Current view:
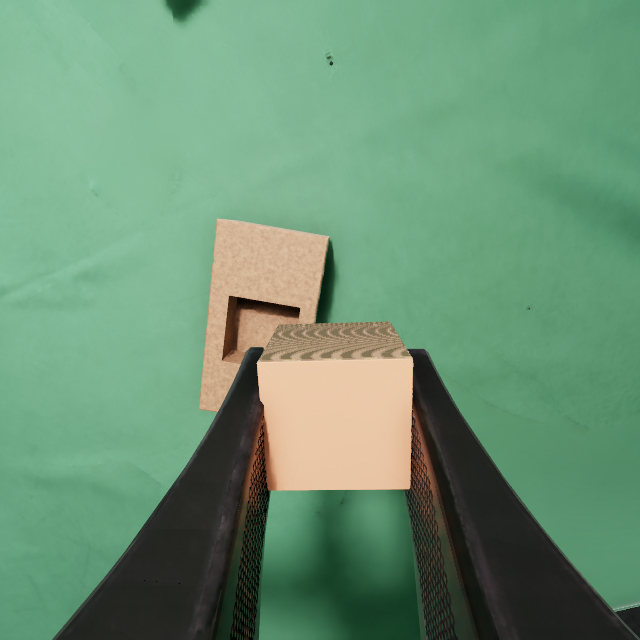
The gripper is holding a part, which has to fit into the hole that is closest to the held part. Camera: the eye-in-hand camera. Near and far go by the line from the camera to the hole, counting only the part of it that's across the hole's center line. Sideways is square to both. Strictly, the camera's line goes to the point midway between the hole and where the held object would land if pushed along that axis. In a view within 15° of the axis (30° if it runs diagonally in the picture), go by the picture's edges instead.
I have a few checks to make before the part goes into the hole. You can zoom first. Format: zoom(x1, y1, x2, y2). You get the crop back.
zoom(180, 140, 550, 510)
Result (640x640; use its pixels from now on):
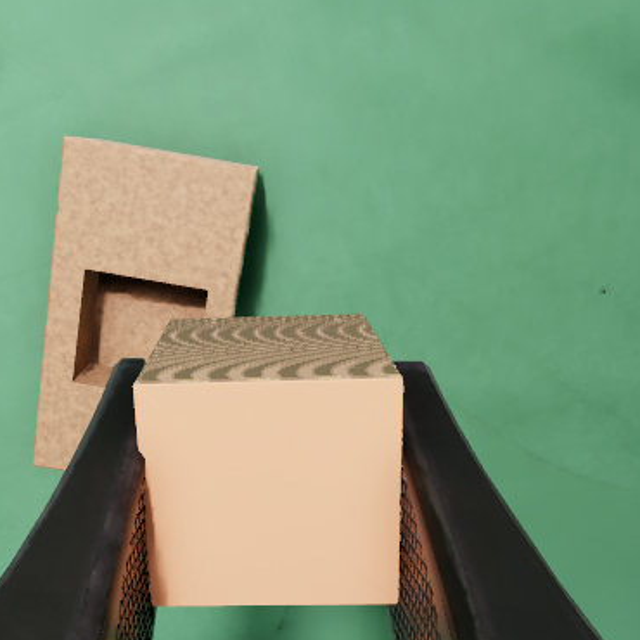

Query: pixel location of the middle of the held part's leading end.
[269, 403]

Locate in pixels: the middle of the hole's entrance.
[138, 337]

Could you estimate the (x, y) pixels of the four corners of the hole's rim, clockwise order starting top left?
[84, 268], [208, 290], [190, 402], [72, 382]

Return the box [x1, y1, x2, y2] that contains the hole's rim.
[72, 268, 208, 402]

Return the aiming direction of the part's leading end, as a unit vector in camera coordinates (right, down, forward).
[0.04, -0.24, 0.97]

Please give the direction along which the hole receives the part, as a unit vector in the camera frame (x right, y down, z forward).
[0.04, -0.24, 0.97]

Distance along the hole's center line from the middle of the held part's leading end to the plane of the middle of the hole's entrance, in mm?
76.6 mm

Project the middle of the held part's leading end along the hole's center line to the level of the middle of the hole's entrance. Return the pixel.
[269, 299]

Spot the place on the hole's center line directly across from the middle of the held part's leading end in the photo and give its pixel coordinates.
[48, 462]

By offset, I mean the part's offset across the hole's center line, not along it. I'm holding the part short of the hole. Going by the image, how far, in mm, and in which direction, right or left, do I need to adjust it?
30.2 mm, left

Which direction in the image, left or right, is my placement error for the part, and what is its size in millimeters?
Right, 30.2 mm

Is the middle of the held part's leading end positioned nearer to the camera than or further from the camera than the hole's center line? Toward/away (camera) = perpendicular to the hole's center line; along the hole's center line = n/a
Nearer

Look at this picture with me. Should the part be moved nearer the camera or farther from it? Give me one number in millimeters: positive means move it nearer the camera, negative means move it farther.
-24.6 mm

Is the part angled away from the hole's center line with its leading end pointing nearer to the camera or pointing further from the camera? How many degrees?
0.0 degrees

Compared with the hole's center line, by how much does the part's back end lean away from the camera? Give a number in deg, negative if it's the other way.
0.0

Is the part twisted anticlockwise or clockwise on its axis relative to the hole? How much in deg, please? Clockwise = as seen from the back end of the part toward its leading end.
Anticlockwise, 11.7 degrees

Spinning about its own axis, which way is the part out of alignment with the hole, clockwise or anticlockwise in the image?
It's out anticlockwise.

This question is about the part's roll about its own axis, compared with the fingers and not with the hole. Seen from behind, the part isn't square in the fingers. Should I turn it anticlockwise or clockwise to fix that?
clockwise

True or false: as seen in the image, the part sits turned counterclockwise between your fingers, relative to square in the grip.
True
